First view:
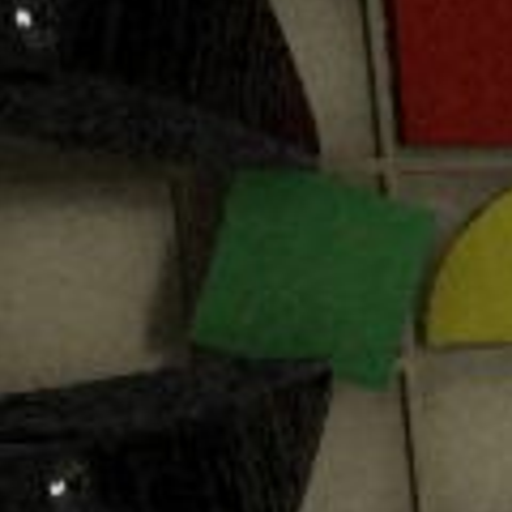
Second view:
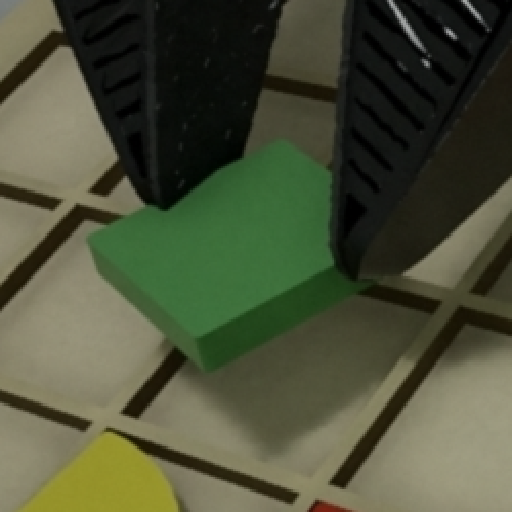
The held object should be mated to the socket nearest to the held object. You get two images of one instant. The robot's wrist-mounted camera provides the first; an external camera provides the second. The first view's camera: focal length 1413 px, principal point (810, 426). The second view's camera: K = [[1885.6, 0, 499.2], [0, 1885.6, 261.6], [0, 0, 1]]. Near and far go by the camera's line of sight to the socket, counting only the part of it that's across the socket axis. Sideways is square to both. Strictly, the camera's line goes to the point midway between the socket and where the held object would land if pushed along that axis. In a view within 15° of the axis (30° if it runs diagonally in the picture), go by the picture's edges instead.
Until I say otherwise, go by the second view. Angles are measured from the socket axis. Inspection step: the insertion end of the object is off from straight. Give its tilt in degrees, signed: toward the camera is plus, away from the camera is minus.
5.5°

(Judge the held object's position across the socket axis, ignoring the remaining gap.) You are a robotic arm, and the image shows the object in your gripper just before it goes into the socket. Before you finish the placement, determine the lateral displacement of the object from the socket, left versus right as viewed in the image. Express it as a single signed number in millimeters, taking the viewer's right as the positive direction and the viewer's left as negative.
+1 mm

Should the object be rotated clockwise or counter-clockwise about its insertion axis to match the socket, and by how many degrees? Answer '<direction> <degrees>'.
counter-clockwise 21.4

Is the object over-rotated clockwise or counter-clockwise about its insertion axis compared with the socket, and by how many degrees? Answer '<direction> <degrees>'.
clockwise 21.4

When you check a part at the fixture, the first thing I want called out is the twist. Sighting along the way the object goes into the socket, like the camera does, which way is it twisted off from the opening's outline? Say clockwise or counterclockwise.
clockwise

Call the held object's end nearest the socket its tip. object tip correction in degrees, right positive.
6.9

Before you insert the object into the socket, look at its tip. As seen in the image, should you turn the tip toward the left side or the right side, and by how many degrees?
The right side, 6.9 degrees

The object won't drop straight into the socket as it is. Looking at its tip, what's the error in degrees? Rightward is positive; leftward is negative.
-6.9°

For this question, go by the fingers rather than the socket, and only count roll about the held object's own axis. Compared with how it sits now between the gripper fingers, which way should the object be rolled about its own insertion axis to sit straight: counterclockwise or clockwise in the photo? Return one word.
counterclockwise

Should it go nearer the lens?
Yes
